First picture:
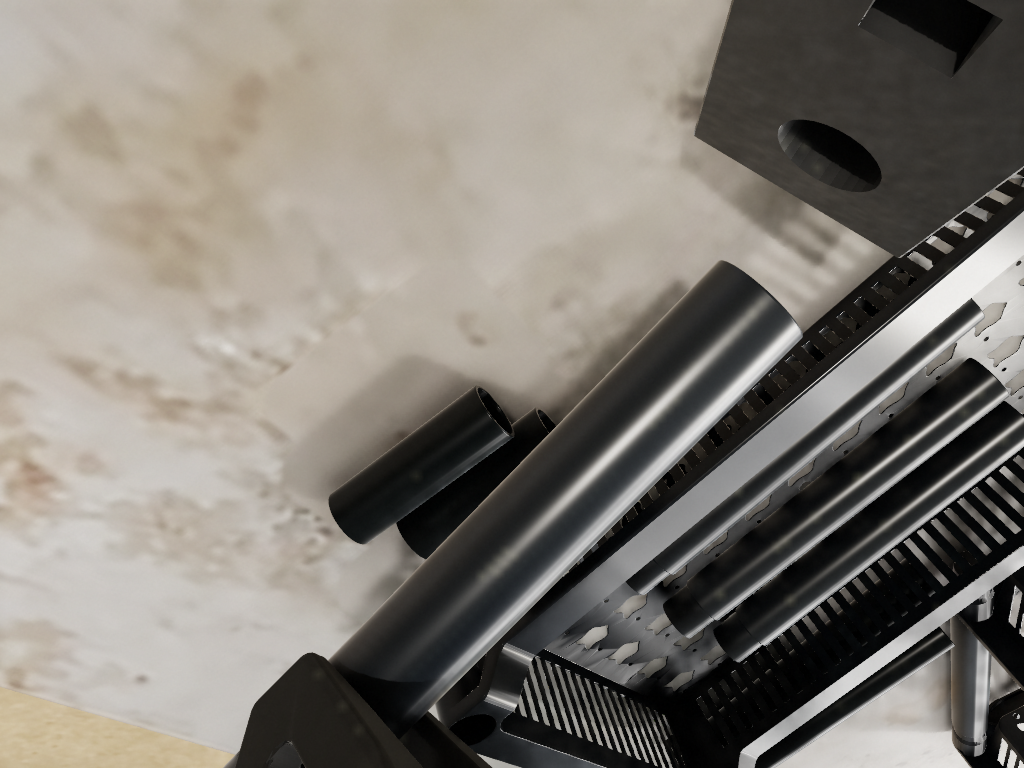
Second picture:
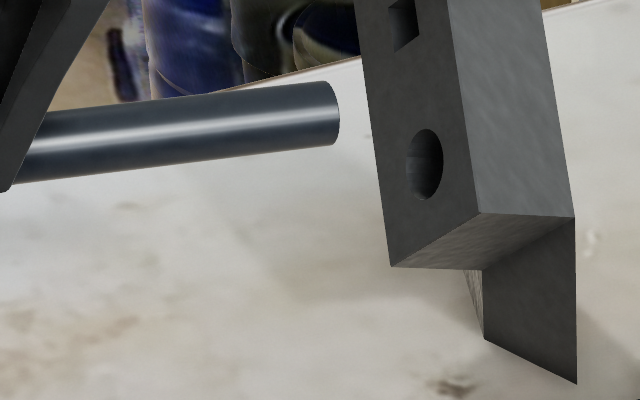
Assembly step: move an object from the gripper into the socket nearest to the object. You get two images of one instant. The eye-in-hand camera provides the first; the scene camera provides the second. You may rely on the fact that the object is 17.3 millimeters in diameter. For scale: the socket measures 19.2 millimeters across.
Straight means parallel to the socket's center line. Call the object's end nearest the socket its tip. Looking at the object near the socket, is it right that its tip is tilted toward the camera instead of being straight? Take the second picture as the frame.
Yes
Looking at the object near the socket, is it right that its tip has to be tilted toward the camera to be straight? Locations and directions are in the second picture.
No
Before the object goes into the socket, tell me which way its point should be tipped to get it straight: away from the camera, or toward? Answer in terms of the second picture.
Away
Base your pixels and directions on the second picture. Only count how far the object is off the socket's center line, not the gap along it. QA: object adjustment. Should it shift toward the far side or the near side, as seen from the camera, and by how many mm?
Near side, 1.3 mm
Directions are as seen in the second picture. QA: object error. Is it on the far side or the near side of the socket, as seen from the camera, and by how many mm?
Far side, 1.3 mm
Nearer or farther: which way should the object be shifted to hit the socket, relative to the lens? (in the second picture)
Nearer
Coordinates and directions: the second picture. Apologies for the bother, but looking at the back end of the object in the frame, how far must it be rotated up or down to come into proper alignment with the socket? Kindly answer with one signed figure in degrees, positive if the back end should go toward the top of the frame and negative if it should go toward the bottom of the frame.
+10°
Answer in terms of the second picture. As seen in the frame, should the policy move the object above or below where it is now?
Below
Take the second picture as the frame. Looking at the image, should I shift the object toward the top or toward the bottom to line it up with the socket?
Shift it toward the bottom of the image.
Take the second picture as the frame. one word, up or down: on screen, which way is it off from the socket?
up
